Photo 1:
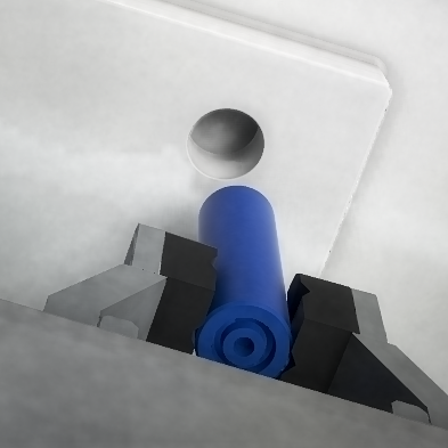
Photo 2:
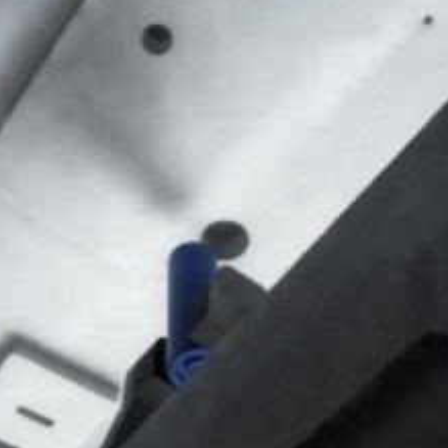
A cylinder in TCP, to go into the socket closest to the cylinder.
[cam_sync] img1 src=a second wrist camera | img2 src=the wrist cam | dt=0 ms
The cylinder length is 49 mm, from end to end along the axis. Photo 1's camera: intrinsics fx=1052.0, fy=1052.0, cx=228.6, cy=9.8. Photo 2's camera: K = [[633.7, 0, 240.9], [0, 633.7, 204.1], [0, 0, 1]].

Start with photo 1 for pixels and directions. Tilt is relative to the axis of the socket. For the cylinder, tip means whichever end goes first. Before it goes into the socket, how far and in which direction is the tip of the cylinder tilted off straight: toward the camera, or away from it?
4° away from the camera
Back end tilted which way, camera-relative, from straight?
Toward the camera.
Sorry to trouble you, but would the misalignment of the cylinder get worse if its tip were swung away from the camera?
Yes
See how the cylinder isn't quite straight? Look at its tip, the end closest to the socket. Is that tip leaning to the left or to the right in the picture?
Right
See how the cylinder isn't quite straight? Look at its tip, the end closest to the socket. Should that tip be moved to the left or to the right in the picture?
Left
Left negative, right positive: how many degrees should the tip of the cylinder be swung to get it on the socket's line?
-2°
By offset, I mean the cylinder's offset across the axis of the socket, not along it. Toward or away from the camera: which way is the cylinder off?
Away from the camera
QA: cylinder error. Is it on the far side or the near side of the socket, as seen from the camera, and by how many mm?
Far side, 11 mm
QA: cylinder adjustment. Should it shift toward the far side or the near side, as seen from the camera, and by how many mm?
Near side, 11 mm
